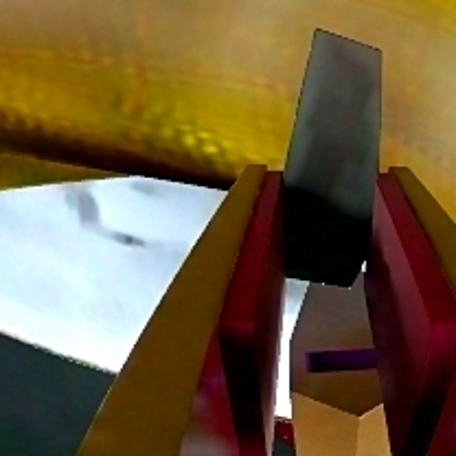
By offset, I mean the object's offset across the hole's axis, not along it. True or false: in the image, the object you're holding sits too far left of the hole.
True
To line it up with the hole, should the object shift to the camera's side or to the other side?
the other side
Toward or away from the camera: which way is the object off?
Toward the camera
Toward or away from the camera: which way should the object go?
Away from the camera
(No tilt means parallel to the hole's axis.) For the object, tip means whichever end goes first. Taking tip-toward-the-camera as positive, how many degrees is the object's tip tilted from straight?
5 degrees
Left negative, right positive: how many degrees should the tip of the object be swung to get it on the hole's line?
4°
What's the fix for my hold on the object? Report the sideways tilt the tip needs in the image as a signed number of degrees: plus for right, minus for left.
4°
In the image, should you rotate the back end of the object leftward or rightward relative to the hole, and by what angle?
Leftward, 4°
